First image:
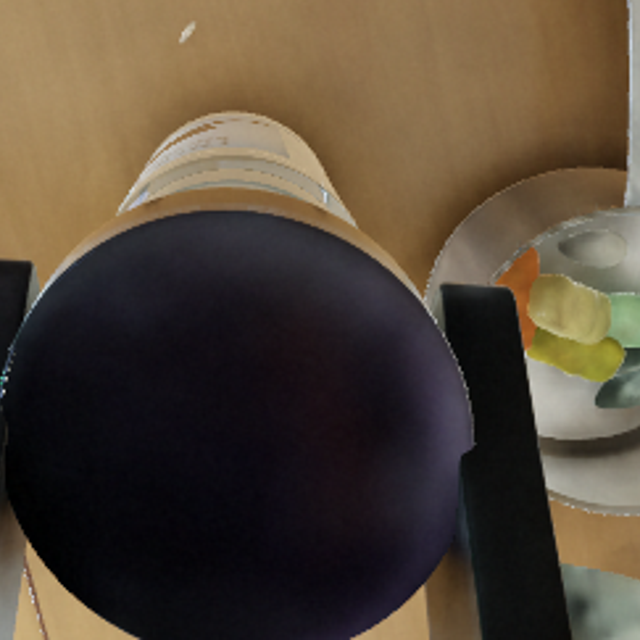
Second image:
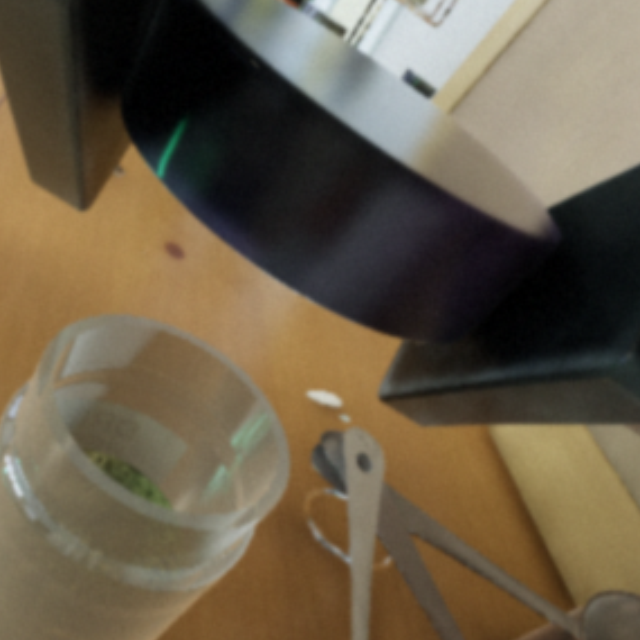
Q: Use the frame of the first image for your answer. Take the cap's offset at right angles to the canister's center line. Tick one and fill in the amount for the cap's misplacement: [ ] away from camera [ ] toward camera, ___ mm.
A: Toward camera, 1.9 mm
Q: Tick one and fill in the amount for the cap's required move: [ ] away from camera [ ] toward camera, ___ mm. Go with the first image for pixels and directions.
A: Away from camera, 1.9 mm
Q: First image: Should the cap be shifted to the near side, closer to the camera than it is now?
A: No
